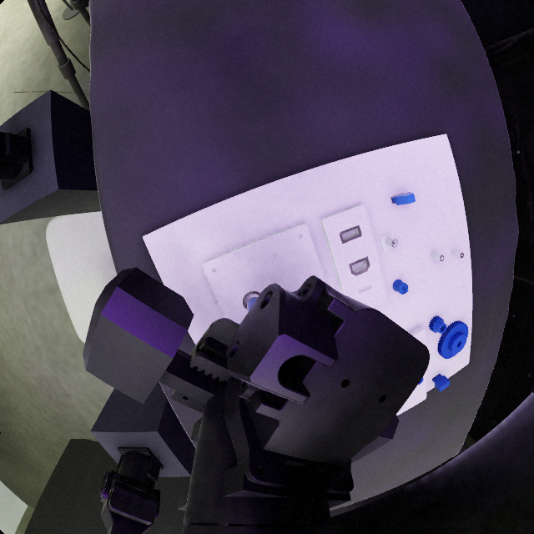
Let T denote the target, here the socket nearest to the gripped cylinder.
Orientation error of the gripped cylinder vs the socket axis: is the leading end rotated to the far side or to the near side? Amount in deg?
Can't tell exactly from this view: somewhere between 9° to the near side and 31° to the far side. I'd look again from closer, or from another side.

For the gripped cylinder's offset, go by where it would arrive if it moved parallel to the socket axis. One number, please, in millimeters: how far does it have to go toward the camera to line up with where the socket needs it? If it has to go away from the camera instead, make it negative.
-4 mm

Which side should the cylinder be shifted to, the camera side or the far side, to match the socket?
The far side, 4 mm.

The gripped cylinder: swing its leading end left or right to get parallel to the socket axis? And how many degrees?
Unclear from this view: somewhere between 24° left and 16° right. A closer look or another angle would help.

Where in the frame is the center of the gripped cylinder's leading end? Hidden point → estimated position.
(255, 305)

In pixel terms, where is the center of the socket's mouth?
(253, 301)

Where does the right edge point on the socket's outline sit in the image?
(261, 300)

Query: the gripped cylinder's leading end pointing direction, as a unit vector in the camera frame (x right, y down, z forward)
[-0.15, -0.19, 0.97]

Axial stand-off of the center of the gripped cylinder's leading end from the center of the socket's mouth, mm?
Hard to tell from this far: about 0 to 23 mm. A closer look would help.

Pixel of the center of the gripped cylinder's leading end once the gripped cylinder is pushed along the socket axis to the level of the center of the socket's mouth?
(254, 297)
